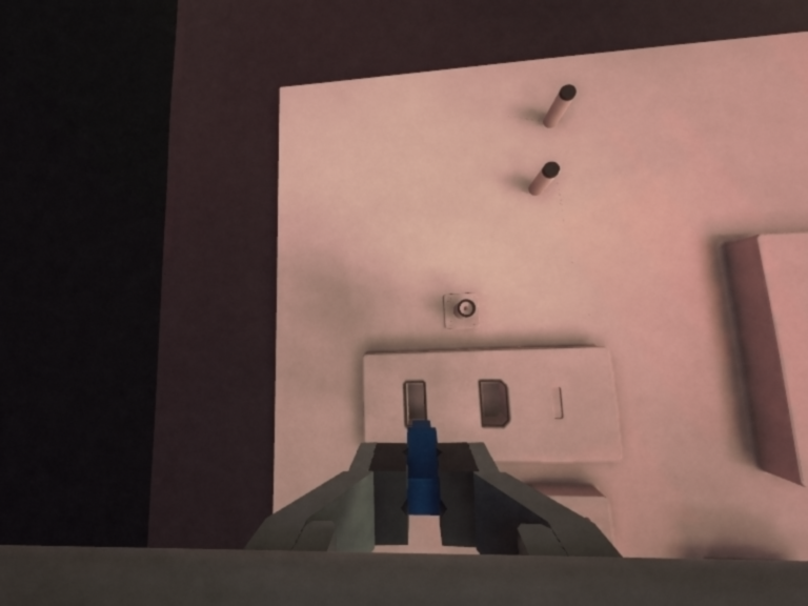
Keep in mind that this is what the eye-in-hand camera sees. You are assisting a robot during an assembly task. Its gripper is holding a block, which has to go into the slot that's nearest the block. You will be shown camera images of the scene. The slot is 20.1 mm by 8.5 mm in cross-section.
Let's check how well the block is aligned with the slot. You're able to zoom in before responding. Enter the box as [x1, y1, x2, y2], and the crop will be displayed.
[350, 360, 540, 550]
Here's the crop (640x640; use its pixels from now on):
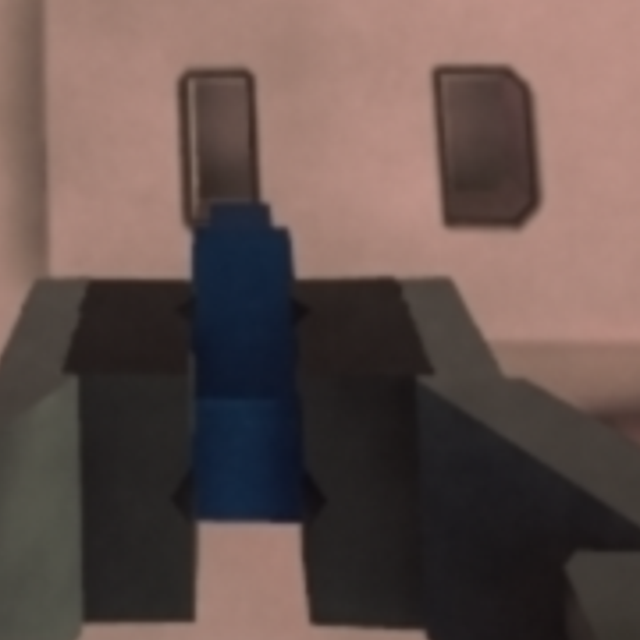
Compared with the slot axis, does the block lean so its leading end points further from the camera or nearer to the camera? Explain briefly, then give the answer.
Leading end at (243, 285)
20 mm back along its center line: (249, 409)
If it were straight, that would be at (242, 389)
The difference has a component of 19.0 px further from the camera
At about 12.53 px/mm, that's 19.0 / 12.53 = 1.5 mm
Its back end leans asin(1.5 / 20) = 4° that way, so its leading end points nearer to the camera
So: Nearer
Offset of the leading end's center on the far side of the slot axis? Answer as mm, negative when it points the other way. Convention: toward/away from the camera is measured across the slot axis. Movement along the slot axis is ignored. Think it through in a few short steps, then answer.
Leading end at (243, 285), slot at (220, 150)
Gap along the axis ≈ 30.2 mm
Pushed straight in, it lands at (244, 191)
Its miss has a component of 38.8 px further from the camera
Scale that way ≈ 7.28 px/mm
Offset = 38.8 / 7.28 = 5.3 mm
So: 5.3
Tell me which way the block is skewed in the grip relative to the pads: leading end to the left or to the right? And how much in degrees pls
0 deg
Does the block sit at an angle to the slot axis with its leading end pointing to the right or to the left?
Left
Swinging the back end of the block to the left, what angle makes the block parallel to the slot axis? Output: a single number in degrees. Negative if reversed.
2
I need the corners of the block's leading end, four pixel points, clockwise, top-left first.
(210, 202), (269, 201), (277, 368), (217, 369)
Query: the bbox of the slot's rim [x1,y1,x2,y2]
[187, 77, 253, 224]
